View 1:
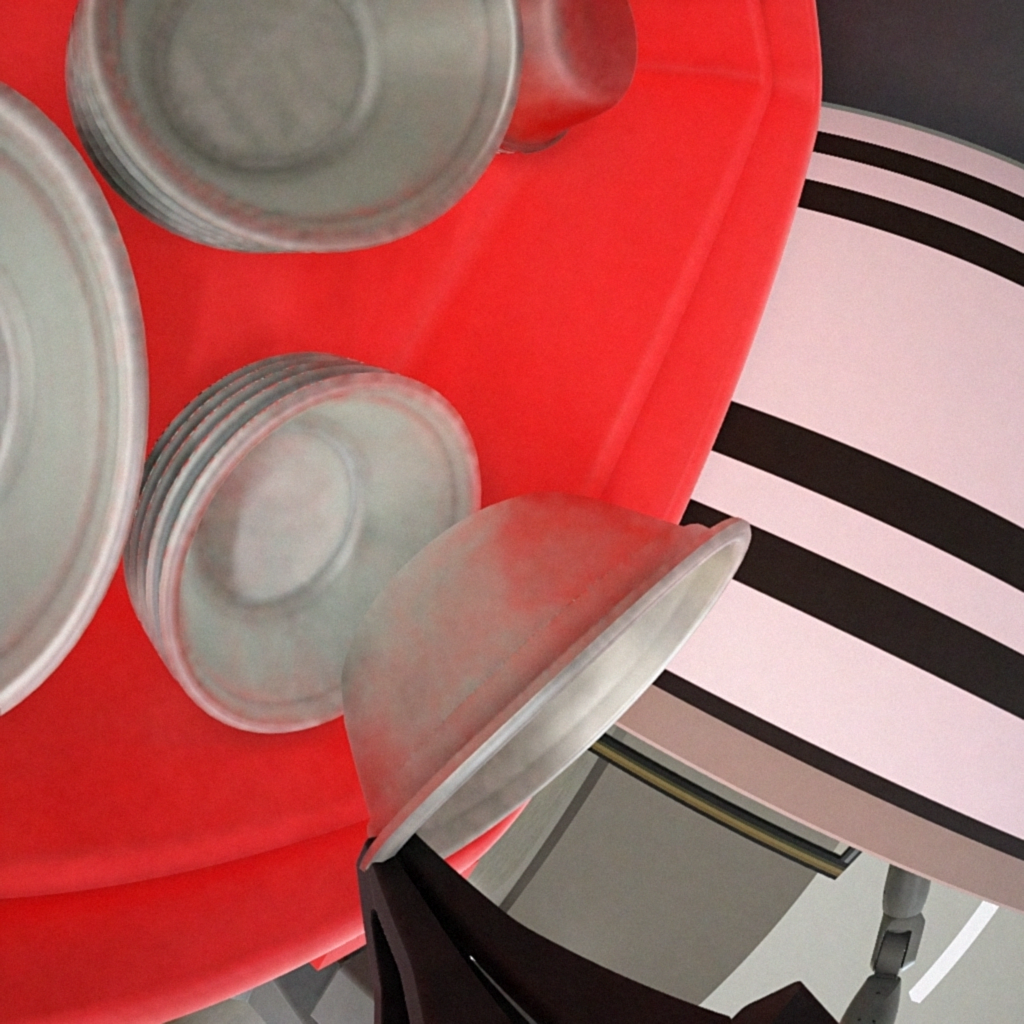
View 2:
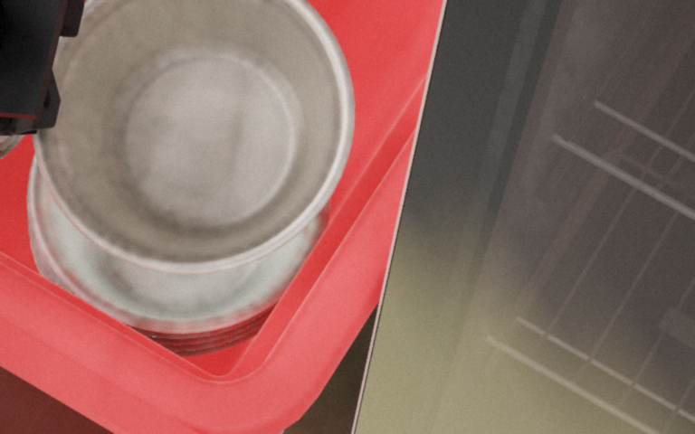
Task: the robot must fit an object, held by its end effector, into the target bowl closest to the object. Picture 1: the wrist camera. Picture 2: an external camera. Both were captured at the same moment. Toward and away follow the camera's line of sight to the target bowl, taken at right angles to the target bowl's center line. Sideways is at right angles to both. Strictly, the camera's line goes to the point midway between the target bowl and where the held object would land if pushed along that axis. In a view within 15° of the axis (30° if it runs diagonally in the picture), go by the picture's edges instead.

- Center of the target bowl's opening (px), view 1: [353, 575]
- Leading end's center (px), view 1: [463, 605]
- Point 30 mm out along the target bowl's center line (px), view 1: [407, 615]
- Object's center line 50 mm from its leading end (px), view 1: [570, 716]
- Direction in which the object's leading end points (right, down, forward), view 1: [-0.65, -0.59, 0.48]
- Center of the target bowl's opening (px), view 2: [181, 190]
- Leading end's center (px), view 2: [206, 139]
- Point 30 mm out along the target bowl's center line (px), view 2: [181, 165]
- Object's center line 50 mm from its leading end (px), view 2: [193, 116]
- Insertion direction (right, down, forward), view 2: [-0.06, 0.39, 0.92]
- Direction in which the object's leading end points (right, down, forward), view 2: [0.06, 0.19, 0.98]
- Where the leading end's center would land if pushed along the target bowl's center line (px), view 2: [204, 177]
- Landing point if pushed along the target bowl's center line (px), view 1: [377, 548]
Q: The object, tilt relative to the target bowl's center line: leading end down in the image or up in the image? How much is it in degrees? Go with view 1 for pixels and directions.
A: Up, 14°
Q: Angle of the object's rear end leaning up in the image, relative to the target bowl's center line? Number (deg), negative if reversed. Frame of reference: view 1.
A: -14
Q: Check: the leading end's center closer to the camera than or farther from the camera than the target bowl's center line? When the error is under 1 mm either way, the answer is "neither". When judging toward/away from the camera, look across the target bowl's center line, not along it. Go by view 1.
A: Farther
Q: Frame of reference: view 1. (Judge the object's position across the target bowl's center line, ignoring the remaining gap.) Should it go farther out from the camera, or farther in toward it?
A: Farther in toward the camera, 3 mm.
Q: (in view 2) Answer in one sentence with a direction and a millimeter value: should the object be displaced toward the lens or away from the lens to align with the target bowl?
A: It should be displaced 8 mm toward the lens.
